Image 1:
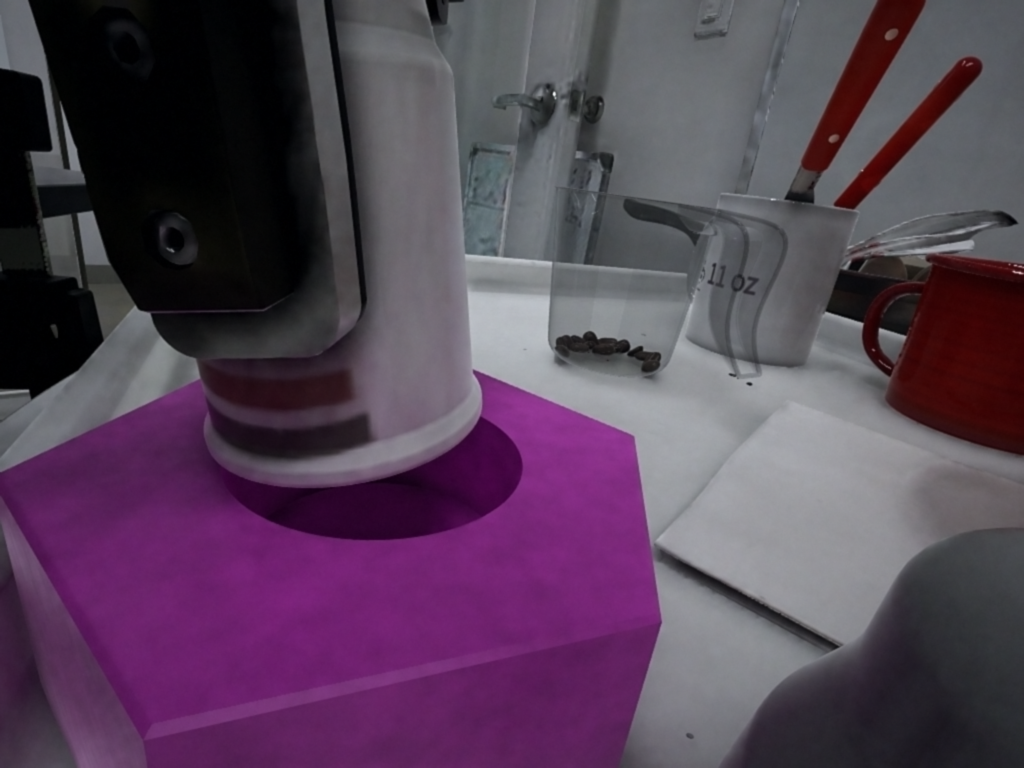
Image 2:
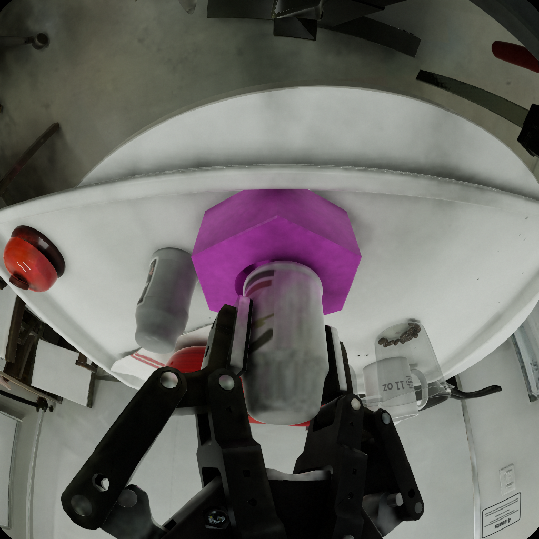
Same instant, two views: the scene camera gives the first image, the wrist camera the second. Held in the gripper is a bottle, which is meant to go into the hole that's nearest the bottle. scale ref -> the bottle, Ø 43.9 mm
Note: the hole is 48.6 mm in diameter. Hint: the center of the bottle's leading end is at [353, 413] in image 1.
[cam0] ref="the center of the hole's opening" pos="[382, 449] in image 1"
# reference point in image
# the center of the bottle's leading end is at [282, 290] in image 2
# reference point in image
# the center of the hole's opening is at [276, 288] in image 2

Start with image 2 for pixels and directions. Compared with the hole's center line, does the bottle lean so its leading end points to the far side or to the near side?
Far side

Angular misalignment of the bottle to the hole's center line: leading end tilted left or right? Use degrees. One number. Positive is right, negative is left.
1

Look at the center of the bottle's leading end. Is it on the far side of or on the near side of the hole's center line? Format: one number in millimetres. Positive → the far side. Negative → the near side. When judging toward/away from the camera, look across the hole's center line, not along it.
-4.4

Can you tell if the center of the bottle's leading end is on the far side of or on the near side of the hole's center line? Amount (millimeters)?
Near side, 4.4 mm
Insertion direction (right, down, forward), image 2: [0.01, -0.75, 0.66]
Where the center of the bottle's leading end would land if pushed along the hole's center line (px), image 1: [352, 441]
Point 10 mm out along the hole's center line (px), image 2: [276, 302]
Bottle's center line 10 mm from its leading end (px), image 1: [345, 359]
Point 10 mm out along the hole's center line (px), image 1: [384, 395]
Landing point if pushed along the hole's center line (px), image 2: [282, 283]

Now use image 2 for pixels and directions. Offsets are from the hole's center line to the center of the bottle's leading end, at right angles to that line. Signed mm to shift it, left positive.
3.6 mm

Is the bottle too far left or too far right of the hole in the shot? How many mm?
Right, 3.6 mm
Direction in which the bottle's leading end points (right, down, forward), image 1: [0.01, 0.91, 0.42]
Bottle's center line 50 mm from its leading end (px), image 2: [283, 372]
